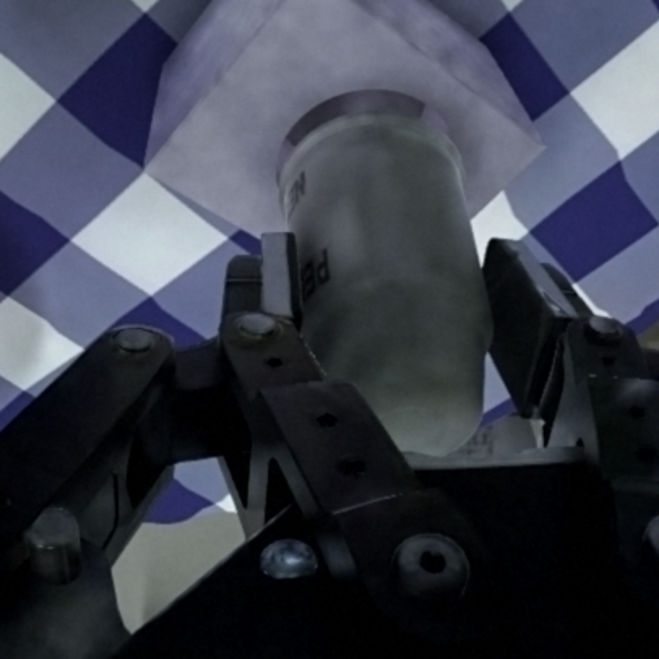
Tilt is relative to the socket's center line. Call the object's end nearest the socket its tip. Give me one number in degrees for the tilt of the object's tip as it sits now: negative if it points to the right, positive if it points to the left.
-3°
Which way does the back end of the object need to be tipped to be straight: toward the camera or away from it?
The back end needs to be tipped toward the camera.
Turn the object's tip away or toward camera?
away
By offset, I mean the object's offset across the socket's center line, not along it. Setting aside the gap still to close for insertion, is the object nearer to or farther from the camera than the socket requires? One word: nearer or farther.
nearer
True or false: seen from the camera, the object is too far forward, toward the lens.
True
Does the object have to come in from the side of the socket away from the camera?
No
